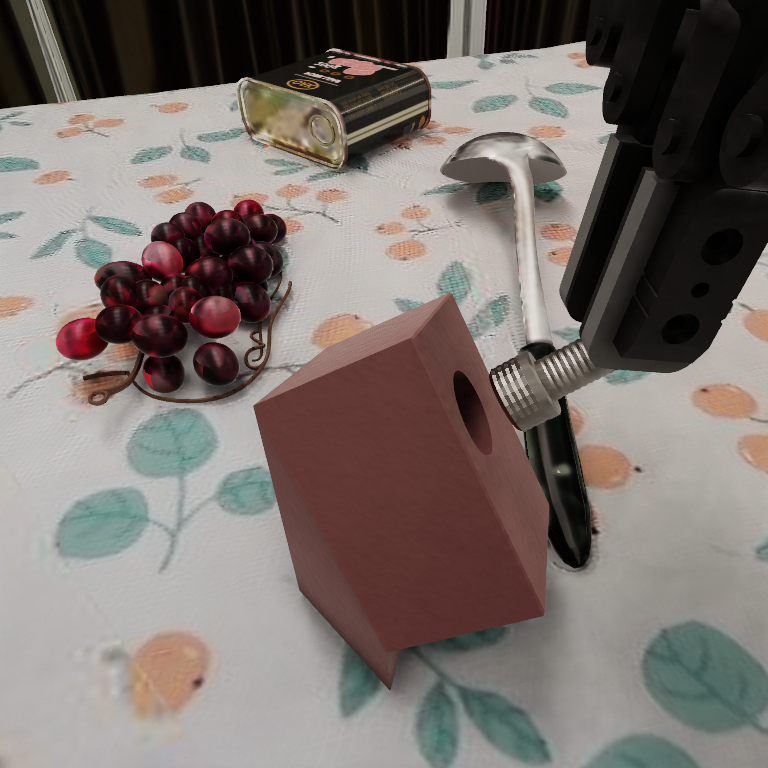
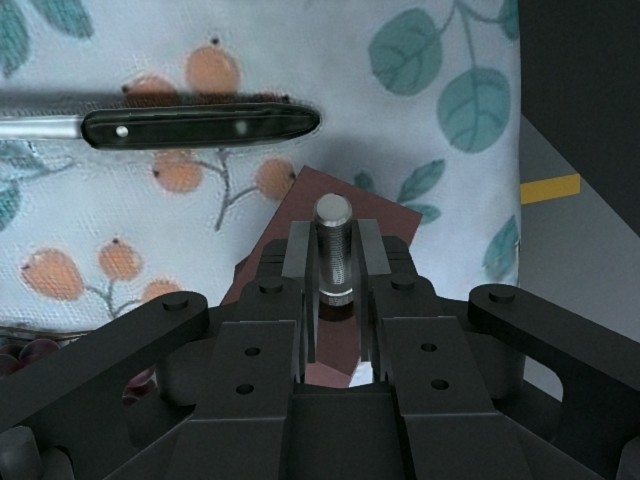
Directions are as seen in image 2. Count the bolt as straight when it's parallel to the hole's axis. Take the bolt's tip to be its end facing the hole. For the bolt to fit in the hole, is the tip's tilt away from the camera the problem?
Yes

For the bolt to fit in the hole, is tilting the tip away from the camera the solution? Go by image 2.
No

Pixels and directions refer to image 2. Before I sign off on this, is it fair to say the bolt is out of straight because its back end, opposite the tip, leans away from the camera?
No

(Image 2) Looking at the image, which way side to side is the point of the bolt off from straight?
Right

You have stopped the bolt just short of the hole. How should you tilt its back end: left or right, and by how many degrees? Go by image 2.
Right, 6°
